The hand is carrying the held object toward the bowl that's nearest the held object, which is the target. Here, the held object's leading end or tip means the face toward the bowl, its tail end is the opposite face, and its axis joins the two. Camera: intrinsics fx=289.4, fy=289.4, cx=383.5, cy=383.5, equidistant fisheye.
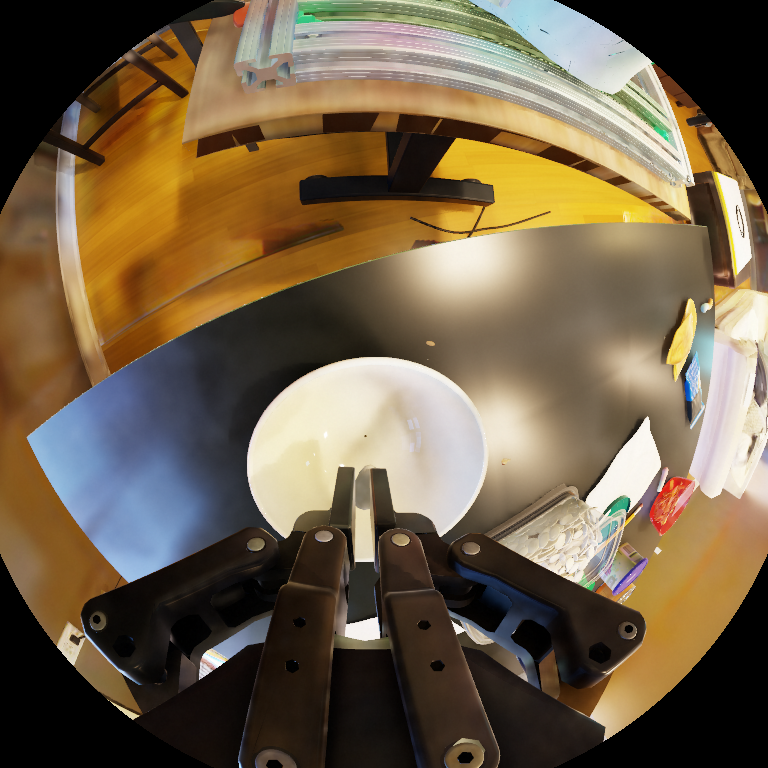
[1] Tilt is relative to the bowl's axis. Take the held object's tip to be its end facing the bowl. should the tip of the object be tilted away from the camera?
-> no
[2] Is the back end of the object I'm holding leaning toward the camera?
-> Yes.
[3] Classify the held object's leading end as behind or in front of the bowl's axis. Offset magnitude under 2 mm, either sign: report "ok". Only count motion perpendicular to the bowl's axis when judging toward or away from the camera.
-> In front
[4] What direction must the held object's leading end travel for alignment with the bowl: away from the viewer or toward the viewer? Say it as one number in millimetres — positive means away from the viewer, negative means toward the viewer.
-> +5.2
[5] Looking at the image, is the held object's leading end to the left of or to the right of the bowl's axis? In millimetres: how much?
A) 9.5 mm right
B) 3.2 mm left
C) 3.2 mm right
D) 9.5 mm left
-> B
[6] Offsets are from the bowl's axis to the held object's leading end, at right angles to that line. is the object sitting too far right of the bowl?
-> no
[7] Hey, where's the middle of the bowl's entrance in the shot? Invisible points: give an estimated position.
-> (373, 484)
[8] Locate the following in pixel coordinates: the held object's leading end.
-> (366, 486)
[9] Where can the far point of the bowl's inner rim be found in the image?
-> (388, 557)
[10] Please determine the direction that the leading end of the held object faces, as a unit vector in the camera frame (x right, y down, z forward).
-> [-0.15, -0.01, 0.99]
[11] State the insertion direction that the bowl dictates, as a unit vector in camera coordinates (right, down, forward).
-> [-0.16, -0.28, 0.95]
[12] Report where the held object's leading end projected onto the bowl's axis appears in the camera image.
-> (375, 494)
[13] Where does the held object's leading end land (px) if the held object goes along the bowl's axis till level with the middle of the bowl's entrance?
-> (364, 476)
